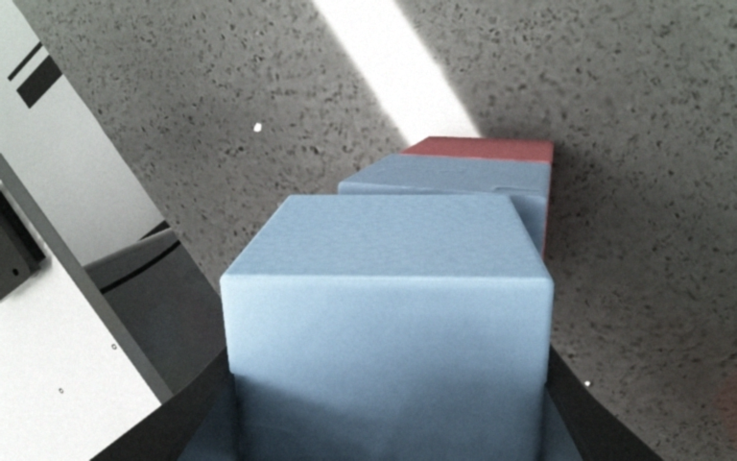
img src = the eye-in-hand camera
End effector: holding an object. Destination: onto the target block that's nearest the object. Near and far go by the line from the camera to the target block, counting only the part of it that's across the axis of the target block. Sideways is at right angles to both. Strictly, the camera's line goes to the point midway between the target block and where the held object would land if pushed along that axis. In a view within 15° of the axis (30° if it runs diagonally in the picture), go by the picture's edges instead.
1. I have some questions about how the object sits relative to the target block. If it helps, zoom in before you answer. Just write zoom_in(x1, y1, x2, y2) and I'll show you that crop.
zoom_in(230, 41, 650, 461)
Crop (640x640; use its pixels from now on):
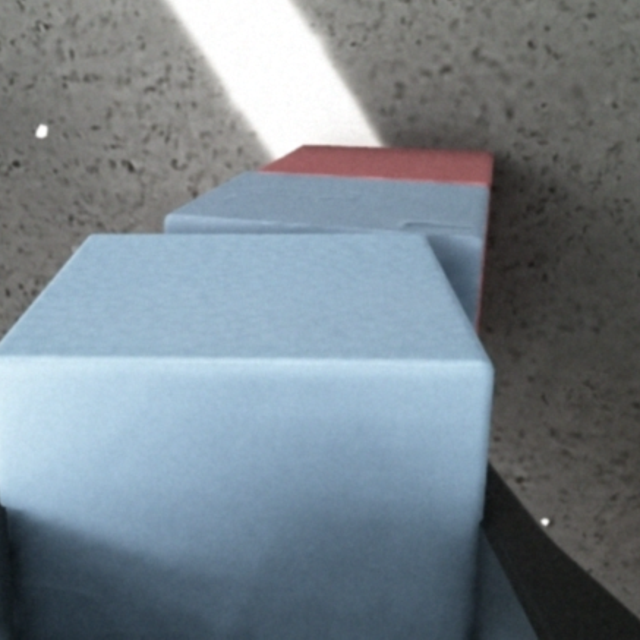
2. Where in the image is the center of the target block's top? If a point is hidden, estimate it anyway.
(309,374)
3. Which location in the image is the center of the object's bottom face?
(255,389)
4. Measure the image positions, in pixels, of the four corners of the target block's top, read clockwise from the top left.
(162,212), (486,237), (456,536), (162,487)
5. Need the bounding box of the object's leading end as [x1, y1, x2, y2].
[88, 231, 426, 535]
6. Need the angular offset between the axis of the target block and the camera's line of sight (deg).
24°
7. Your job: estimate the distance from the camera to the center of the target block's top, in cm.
16.6 cm
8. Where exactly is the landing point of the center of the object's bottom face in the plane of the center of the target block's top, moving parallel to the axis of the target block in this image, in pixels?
(270,369)
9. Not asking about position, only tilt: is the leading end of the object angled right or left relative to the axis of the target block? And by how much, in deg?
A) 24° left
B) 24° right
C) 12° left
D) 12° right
C
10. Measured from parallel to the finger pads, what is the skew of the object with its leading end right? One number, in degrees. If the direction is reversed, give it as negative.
1
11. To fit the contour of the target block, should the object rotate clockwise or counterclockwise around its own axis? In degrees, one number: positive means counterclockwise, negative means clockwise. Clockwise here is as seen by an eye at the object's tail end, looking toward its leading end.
-2
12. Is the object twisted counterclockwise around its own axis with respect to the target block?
yes
